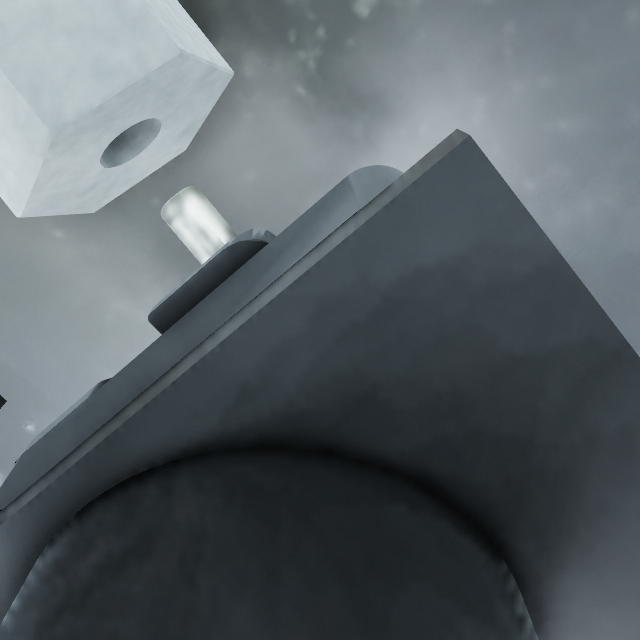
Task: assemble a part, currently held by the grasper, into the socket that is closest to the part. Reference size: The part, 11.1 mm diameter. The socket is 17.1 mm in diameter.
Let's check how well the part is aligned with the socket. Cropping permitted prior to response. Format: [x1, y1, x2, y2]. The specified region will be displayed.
[40, 70, 240, 270]
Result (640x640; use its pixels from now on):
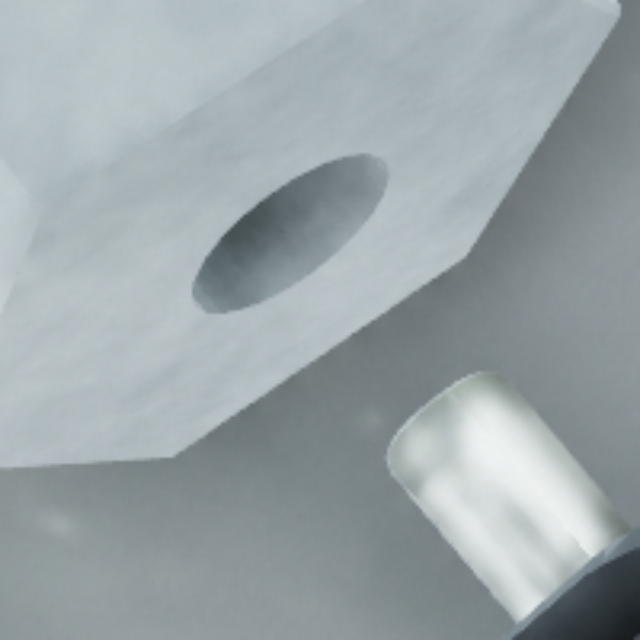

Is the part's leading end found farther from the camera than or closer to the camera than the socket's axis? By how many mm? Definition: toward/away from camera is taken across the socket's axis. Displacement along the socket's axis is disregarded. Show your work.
Leading end at (437, 410), socket at (292, 235)
Gap along the axis ≈ 15.0 mm
Pushed straight in, it lands at (311, 252)
Its miss has a component of 25.6 px farther from the camera
Scale that way ≈ 4.96 px/mm
Offset = 25.6 / 4.96 = 5.2 mm
Answer: 5.2 mm farther

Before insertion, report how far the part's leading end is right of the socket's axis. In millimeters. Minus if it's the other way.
0.4

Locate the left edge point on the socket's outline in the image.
(196, 308)

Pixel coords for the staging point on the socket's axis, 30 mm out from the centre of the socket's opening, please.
(549, 561)

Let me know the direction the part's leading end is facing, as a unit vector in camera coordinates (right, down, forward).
[-0.64, -0.77, -0.06]

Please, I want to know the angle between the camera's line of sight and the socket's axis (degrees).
70

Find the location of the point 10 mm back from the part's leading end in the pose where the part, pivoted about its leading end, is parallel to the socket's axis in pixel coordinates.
(520, 516)

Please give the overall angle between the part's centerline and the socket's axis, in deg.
4
